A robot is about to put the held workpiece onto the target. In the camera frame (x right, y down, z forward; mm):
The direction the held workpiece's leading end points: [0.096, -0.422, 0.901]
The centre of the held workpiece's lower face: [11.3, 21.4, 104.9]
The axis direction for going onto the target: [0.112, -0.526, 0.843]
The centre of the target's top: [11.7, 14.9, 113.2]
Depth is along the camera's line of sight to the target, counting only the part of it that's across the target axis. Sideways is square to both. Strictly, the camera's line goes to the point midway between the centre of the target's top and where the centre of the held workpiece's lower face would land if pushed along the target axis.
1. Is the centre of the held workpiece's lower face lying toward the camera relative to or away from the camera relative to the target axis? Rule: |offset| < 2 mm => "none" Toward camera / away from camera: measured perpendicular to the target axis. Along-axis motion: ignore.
none

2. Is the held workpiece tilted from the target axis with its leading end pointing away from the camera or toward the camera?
Away

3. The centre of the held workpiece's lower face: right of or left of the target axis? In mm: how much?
Right, 0.7 mm

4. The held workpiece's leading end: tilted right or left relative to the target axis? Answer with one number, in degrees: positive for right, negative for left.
-1
